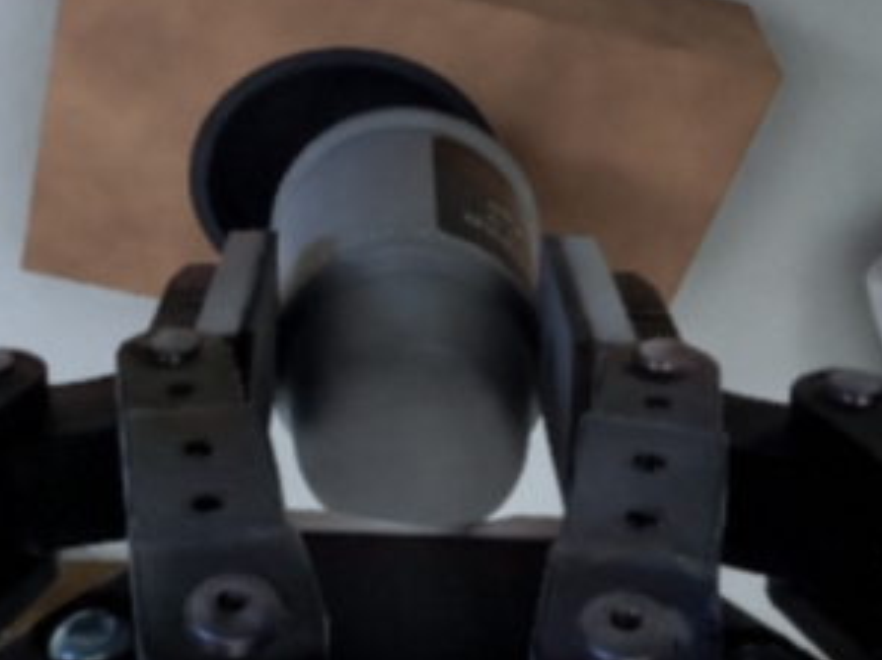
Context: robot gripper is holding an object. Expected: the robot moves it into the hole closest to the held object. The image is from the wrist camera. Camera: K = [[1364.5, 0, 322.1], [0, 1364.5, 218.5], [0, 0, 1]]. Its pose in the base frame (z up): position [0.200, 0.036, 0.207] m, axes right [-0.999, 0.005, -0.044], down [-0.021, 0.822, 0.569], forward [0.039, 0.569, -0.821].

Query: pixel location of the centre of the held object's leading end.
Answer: (403, 231)
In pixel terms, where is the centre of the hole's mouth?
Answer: (345, 187)
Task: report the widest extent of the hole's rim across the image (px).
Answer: 280 px
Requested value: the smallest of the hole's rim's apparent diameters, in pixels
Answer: 233 px
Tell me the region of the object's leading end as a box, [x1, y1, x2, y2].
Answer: [272, 105, 536, 348]
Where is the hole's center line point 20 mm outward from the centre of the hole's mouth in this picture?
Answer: (342, 256)
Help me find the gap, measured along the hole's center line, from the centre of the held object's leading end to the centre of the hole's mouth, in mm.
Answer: 6.1 mm
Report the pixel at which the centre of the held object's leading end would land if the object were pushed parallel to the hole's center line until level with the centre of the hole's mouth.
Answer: (403, 211)
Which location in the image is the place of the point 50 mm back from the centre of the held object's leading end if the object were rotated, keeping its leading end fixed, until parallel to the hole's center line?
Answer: (405, 435)
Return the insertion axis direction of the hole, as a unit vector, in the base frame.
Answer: [0.00, 0.00, -1.00]
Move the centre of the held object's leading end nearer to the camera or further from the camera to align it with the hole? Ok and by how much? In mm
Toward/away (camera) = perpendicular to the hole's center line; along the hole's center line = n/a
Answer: Nearer, 4.6 mm
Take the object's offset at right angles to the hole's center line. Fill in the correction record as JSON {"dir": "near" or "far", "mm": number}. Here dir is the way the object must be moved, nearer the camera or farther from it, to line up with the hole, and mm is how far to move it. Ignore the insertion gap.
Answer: {"dir": "near", "mm": 4.6}
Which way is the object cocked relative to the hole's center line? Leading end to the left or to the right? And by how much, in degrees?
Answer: 0°
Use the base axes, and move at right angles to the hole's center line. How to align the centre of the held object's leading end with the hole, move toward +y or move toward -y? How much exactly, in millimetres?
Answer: -y, 4.7 mm
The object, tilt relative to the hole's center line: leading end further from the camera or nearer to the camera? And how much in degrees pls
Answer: Further, 13°
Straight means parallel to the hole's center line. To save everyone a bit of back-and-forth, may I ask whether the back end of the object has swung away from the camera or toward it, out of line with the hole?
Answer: Toward
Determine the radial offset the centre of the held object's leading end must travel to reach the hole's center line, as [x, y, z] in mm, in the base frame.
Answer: [10.1, -4.7, 0.0]
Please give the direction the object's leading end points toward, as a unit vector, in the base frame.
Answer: [0.00, 0.22, -0.97]
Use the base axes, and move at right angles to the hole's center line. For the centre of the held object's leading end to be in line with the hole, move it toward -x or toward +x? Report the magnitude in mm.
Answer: +x, 10.1 mm
